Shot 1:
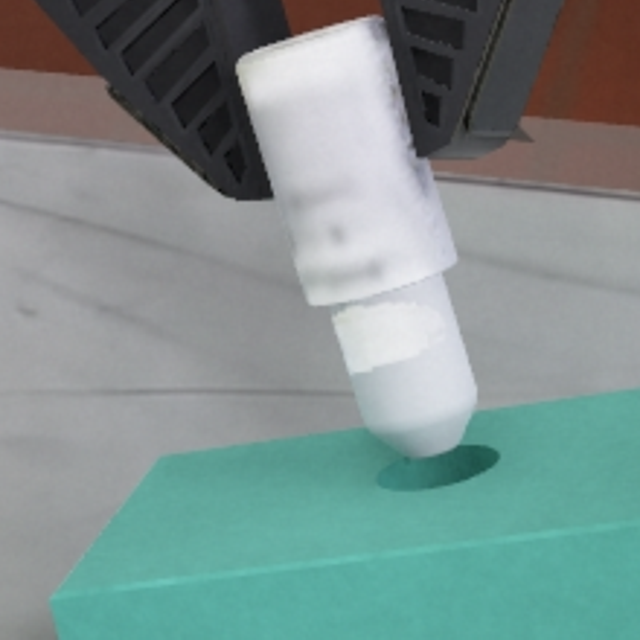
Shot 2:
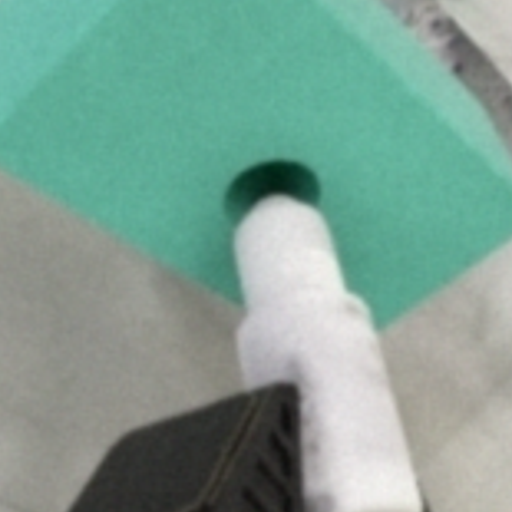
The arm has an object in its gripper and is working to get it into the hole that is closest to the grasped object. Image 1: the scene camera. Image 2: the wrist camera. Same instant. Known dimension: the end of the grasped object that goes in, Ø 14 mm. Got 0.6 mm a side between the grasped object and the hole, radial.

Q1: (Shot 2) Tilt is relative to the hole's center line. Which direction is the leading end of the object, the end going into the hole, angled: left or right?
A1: right
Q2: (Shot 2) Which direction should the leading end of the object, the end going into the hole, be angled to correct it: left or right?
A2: left
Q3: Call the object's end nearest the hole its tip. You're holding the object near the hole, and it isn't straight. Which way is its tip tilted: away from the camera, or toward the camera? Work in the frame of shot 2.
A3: toward
